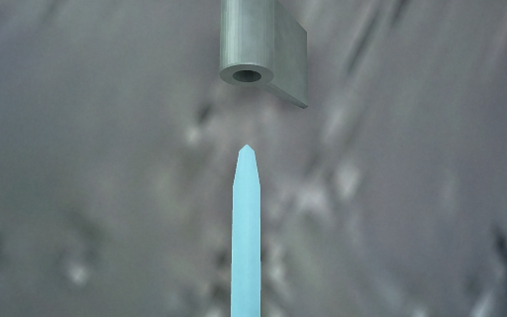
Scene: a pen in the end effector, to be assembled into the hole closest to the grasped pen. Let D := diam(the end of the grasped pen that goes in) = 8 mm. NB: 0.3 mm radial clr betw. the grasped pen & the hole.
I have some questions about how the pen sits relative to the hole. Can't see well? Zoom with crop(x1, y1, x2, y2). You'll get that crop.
crop(140, 20, 370, 250)
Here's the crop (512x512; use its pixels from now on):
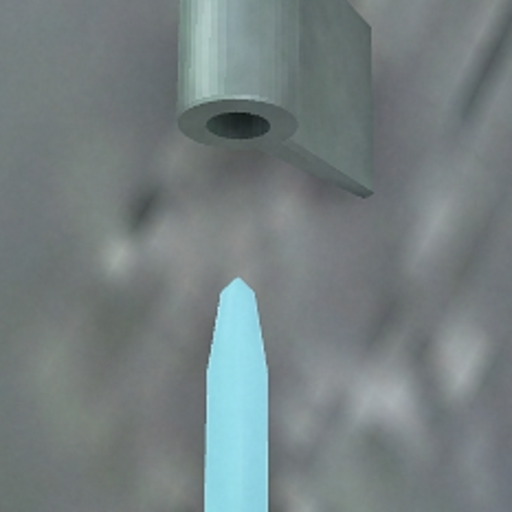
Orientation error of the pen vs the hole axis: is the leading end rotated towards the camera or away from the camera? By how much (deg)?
5° towards
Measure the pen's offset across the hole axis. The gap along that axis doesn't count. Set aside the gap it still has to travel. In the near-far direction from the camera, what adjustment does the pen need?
Move it nearer the camera.
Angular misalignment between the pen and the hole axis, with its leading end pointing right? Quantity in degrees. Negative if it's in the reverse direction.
0
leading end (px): [237, 276]
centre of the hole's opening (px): [238, 126]
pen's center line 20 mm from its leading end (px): [236, 425]
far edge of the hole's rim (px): [237, 139]
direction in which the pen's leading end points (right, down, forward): [0.01, -1.00, 0.07]
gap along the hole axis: 19.8 mm
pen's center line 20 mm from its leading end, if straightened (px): [235, 426]
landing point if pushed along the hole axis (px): [239, 137]
